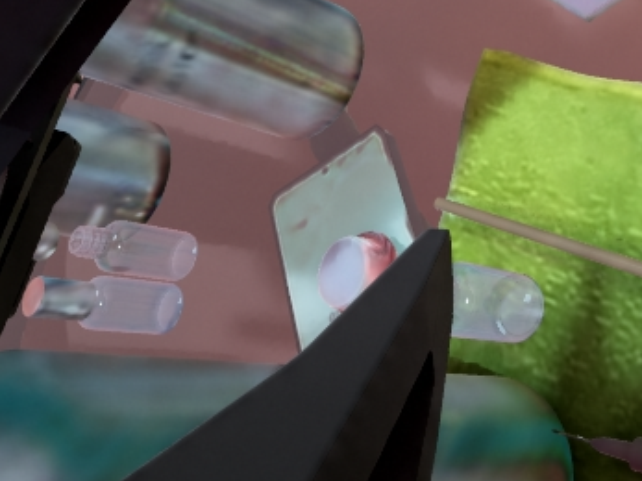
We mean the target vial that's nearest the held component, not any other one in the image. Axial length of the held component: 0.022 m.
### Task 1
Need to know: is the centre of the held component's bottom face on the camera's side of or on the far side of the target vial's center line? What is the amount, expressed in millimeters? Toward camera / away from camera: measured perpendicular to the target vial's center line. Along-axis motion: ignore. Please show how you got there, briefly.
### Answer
Leading end at [41, 241], target vial at [76, 239]
Gap along the axis ≈ 16.9 mm
Pushed straight on, it lands at [82, 247]
Its miss has a component of 7.5 px towards the camera
Scale that way ≈ 1.18 px/mm
Offset = 7.5 / 1.18 = 6.4 mm
=> 6.4 mm to the camera's side

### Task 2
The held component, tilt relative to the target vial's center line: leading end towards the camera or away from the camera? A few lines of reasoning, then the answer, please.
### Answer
Leading end at [41, 241]
10 mm back along its center line: [22, 238]
If it were straight, that would be at [16, 237]
The difference has a component of 4.0 px towards the camera
At about 1.17 px/mm, that's 4.0 / 1.17 = 3.4 mm
Its back end leans asin(3.4 / 10) = 20° that way, so its leading end points away from the camera
=> Away

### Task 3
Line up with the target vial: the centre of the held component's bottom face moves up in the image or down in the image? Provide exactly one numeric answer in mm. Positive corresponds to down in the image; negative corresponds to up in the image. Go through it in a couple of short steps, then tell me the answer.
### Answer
Leading end at [41, 241], target vial at [76, 239]
Gap along the axis ≈ 16.9 mm
Pushed straight on, it lands at [82, 247]
Its miss has a component of 6.8 px down in the image
Scale that way ≈ 2.44 px/mm
Offset = 6.8 / 2.44 = 2.8 mm
=> -2.8

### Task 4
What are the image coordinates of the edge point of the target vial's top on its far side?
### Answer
[69, 238]

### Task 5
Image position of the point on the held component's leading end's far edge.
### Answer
[25, 238]

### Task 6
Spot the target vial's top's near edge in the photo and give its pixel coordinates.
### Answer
[84, 241]

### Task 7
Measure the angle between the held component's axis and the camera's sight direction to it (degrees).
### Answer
45

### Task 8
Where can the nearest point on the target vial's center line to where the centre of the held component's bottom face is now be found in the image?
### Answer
[36, 233]

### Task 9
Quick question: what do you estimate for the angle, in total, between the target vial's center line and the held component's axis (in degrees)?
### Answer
20
